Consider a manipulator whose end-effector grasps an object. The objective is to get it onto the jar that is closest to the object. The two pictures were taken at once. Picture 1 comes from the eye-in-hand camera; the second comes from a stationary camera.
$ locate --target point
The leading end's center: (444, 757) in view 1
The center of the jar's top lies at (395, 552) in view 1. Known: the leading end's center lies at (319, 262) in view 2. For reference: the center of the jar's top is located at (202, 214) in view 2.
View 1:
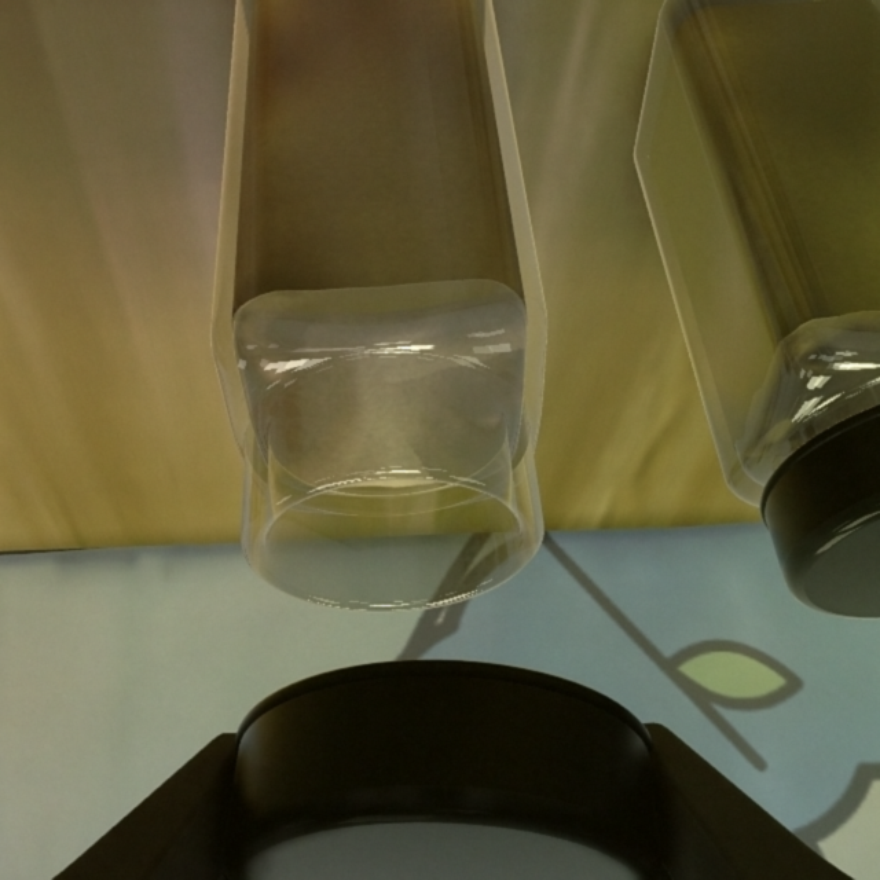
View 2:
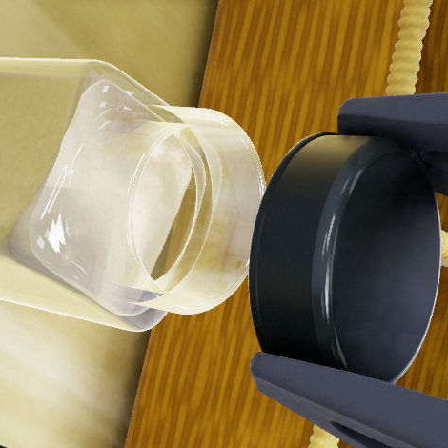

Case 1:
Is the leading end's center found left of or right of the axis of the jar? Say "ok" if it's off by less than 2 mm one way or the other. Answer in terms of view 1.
right
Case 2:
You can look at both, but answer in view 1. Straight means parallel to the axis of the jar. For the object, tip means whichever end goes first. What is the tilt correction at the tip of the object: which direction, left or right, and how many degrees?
Left, 6°
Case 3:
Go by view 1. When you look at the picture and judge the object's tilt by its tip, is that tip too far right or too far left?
The tip is too far right.
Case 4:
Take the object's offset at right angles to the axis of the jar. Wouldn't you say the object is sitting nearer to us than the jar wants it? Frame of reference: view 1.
Yes
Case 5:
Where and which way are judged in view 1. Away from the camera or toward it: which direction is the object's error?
Toward the camera.
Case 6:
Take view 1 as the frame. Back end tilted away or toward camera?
toward
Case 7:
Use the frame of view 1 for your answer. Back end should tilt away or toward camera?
away
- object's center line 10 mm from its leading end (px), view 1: (441, 854)
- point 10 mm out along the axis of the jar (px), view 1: (400, 627)
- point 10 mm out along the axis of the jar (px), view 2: (241, 220)
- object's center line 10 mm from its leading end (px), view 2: (370, 267)
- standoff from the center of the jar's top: 26.8 mm
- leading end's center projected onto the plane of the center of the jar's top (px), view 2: (207, 243)
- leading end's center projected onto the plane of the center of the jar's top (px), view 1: (426, 534)
